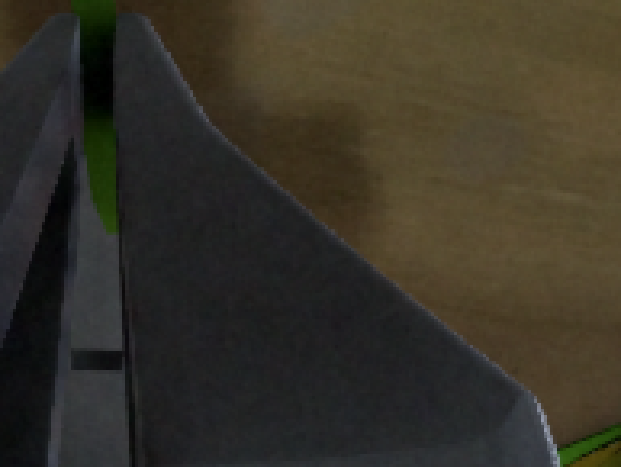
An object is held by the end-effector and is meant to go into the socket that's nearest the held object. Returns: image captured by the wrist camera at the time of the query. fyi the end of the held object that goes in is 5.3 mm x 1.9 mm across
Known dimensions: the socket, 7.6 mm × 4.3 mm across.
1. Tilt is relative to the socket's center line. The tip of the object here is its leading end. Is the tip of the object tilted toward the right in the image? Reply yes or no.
yes
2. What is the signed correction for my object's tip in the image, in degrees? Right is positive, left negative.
-6°
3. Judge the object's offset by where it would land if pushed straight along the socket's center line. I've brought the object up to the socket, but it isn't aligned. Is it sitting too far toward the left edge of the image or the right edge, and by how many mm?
The right edge, 2.2 mm
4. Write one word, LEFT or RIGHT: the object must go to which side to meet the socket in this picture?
LEFT
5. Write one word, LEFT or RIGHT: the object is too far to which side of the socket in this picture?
RIGHT
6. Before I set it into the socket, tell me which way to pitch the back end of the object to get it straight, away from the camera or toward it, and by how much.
Away from the camera by 5°
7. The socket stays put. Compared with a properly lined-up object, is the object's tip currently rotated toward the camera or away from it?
The tip is rotated 5° away from the camera.
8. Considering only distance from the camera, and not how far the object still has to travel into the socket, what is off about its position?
It is too far from the camera
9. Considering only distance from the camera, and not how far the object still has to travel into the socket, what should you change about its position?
Move it closer to the camera
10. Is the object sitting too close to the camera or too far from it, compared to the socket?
Too far
